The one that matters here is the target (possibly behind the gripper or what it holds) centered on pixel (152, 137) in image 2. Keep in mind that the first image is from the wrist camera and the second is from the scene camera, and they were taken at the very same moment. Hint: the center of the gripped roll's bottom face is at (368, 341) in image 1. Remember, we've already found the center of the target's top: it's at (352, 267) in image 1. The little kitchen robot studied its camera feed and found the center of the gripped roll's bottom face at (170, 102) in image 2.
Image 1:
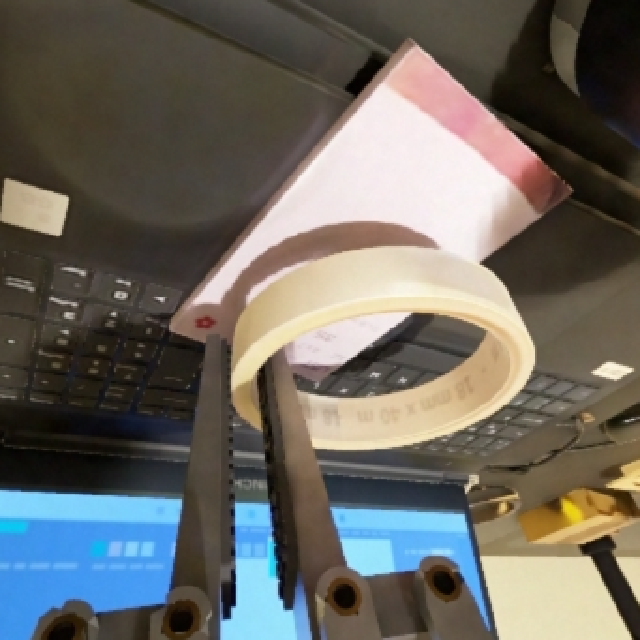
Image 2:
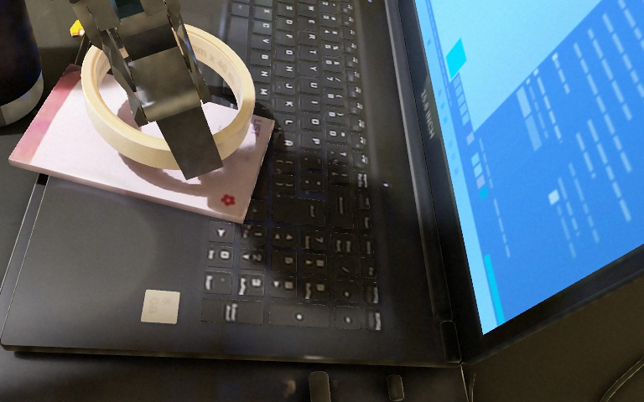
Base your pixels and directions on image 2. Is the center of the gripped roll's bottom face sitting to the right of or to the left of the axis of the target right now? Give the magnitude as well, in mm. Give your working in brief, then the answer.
Leading end at (170, 102), target at (152, 137)
Gap along the axis ≈ 26.0 mm
Pushed straight on, it lands at (170, 131)
Its miss has a component of 18.4 px to the right
Scale that way ≈ 1.65 px/mm
Offset = 18.4 / 1.65 = 11.2 mm
Final answer: Right, 11.2 mm

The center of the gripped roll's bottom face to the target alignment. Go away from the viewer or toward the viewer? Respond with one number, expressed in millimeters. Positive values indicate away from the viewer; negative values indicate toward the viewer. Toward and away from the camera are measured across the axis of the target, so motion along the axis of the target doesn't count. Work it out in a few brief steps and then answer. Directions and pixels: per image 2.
Image 2: leading end at (170, 102), target at (152, 137)
Image 1: leading end at (368, 341), target at (352, 267)
Let g be the gap along the axis, d the offset away from image 2's camera, and s the offset to the right in image 2
s ≈ 11.1 mm
In image 2 it looks 20.7 mm out along the axis: 0.64 g + 0.77 d - 0.02 s = 20.7
In image 1 it looks -1.8 mm across the axis (right is positive): 0.82 d - 0.57 s = -1.8
Solving: g = 26.0 mm, d = 5.5 mm
Final answer: -5.5

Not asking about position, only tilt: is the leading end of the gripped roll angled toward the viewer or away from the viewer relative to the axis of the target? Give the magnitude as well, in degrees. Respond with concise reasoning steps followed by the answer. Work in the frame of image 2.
If it were straight, the gripped roll would be seen about 43° from end-on
It's seen about 38° from end-on
Its rear end leans 43 - 38 = 5° toward the viewer, so its leading end points away from the viewer
Final answer: Away, 5°

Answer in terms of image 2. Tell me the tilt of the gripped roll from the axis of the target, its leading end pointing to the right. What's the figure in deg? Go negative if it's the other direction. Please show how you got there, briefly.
Leading end at (170, 102)
10 mm back along its center line: (171, 91)
If it were straight, that would be at (170, 90)
The difference has a component of 0.5 px to the right
At about 1.78 px/mm, that's 0.5 / 1.78 = 0.3 mm
Its rear end leans asin(0.3 / 10) = 2° that way, so its leading end points to the left
Final answer: -2
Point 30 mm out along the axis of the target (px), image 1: (370, 330)
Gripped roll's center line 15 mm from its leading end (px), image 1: (374, 378)
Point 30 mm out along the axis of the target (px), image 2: (151, 104)
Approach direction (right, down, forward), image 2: [-0.22, 0.56, 0.80]
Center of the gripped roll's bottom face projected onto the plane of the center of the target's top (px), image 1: (353, 289)
